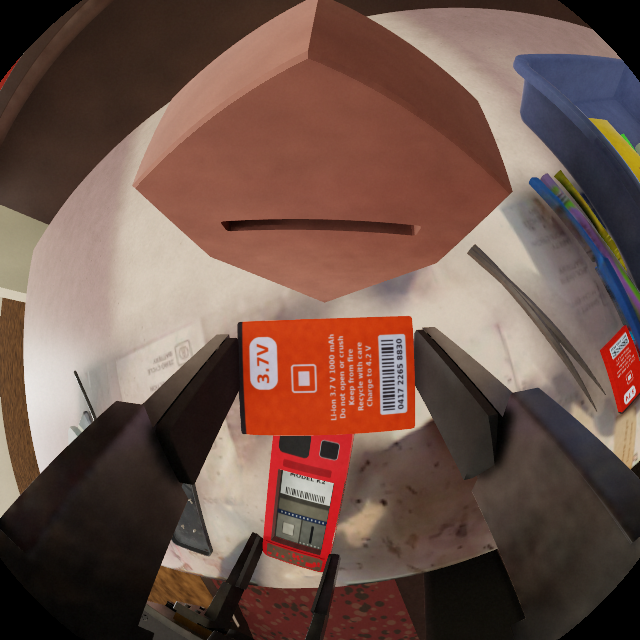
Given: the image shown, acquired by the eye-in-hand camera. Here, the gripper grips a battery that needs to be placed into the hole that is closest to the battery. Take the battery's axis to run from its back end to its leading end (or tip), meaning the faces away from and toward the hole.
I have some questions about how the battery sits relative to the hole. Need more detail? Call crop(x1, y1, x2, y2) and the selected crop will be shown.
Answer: crop(120, 90, 490, 460)
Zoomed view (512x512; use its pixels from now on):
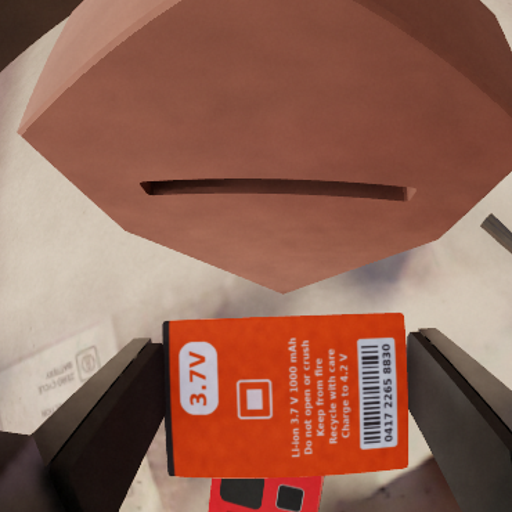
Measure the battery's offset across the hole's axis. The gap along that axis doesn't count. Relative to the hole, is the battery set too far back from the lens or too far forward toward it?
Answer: Too far back from the lens, 15.6 mm.
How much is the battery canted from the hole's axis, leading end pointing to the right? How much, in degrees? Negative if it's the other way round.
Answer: -4
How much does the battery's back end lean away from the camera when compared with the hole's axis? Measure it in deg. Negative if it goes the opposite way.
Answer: +1
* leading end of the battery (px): (283, 317)
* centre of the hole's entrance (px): (276, 186)
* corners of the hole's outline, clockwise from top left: (137, 182), (418, 188), (408, 201), (148, 195)
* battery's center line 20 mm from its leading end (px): (286, 411)
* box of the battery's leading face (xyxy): [160, 311, 405, 322]
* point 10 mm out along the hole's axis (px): (274, 235)
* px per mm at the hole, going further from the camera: 2.4
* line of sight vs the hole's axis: 62°
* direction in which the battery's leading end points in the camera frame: [-0.03, -0.99, 0.12]
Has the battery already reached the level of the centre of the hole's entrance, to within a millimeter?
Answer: no
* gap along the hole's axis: 22.4 mm
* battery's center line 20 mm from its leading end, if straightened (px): (279, 411)
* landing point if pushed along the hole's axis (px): (287, 218)
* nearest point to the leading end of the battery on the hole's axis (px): (271, 304)
